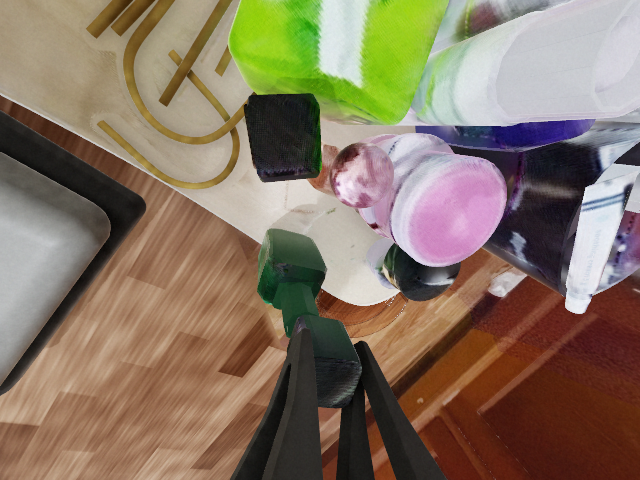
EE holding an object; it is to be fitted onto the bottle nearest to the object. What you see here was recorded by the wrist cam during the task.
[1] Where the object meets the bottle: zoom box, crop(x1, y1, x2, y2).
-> crop(260, 310, 390, 440)
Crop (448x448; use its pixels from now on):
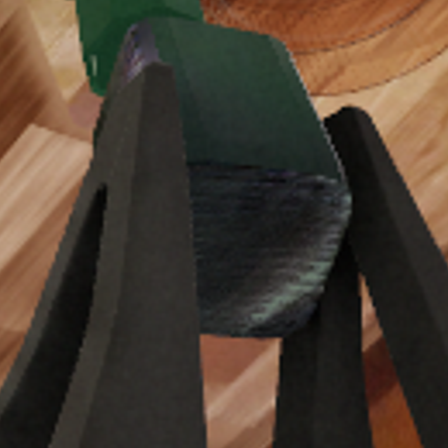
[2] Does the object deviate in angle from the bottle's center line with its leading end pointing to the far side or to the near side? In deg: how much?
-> 13 degrees to the far side
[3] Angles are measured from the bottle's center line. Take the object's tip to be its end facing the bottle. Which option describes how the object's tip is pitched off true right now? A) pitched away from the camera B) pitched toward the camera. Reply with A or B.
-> A
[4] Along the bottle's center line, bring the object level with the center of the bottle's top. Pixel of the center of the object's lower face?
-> (181, 59)
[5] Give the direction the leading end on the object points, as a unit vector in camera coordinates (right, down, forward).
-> [-0.20, -0.22, 0.96]
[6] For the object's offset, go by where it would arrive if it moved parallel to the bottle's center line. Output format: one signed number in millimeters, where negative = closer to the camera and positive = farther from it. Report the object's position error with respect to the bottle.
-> 2.6
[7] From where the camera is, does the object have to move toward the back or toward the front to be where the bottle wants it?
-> front
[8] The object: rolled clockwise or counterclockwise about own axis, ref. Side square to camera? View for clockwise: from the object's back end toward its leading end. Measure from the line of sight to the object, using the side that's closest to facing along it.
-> clockwise
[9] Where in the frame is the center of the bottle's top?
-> (148, 58)
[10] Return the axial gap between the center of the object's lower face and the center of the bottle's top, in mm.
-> 9.4
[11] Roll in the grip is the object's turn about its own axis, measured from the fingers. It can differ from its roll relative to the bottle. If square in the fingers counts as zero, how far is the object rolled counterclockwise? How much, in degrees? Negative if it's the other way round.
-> 5
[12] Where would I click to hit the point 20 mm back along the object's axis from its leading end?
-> (217, 186)
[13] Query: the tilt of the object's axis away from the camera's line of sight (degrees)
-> 37
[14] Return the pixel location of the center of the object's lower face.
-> (192, 101)
